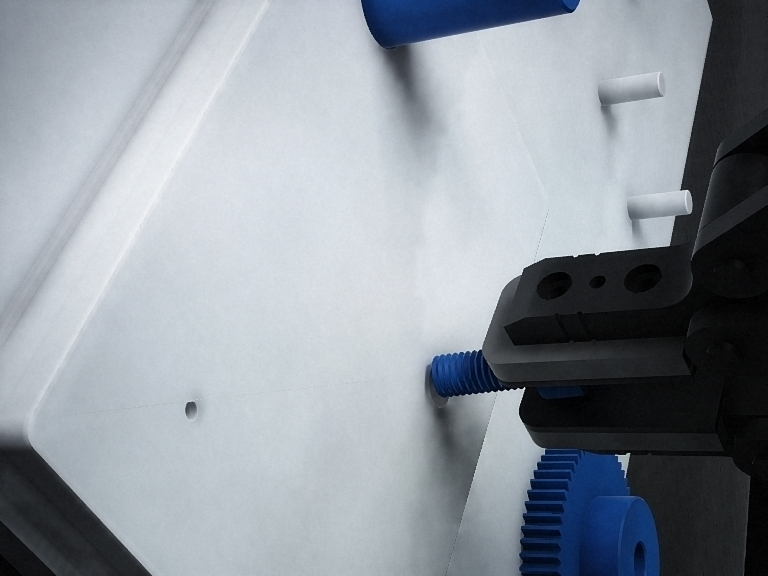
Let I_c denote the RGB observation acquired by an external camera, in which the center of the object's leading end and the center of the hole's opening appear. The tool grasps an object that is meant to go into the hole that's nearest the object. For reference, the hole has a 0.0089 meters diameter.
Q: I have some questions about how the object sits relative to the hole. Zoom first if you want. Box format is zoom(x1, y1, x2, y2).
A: zoom(380, 300, 510, 430)
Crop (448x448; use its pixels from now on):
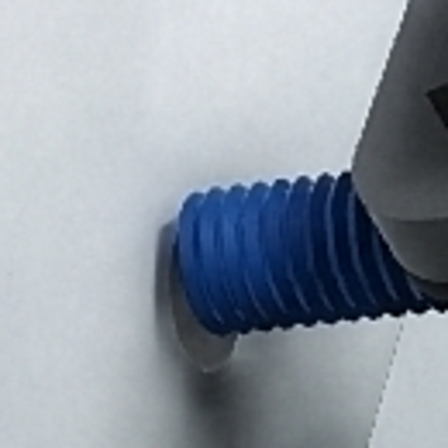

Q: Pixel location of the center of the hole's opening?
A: (208, 289)

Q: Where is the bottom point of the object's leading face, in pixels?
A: (214, 338)

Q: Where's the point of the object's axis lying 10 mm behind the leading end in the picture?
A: (375, 243)

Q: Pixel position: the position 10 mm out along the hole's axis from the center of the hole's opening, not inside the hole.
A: (372, 281)

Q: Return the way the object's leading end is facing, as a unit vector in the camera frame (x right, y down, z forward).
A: [-0.90, 0.14, 0.41]

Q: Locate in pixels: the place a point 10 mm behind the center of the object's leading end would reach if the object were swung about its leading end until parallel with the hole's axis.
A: (372, 254)

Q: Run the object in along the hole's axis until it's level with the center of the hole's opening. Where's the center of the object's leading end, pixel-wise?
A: (179, 264)

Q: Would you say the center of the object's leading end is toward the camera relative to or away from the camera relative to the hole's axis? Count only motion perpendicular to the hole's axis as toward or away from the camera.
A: Toward

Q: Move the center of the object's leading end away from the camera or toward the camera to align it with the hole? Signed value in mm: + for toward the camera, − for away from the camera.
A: -4

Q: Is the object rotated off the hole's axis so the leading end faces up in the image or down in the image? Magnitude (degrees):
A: Down, 3°
